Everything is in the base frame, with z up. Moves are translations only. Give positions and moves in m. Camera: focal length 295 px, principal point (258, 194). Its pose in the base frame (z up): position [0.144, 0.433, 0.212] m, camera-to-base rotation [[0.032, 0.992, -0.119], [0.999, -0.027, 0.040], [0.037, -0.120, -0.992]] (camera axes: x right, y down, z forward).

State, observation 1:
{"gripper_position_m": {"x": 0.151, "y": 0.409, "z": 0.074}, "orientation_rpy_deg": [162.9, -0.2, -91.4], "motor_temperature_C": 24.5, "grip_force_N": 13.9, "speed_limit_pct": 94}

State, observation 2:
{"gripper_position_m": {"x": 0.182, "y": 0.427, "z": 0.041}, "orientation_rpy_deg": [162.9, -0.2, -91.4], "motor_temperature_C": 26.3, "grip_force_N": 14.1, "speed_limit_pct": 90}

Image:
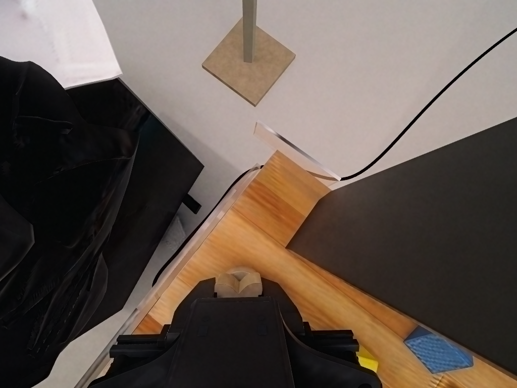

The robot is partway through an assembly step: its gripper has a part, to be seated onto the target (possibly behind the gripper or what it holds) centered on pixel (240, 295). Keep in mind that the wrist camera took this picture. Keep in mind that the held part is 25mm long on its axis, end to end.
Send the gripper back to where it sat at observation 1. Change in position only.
{"x": -0.031, "y": -0.018, "z": 0.033}
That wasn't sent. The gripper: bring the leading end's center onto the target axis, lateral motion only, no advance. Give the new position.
{"x": 0.184, "y": 0.427, "z": 0.041}
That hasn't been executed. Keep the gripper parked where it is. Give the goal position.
{"x": 0.182, "y": 0.427, "z": 0.041}
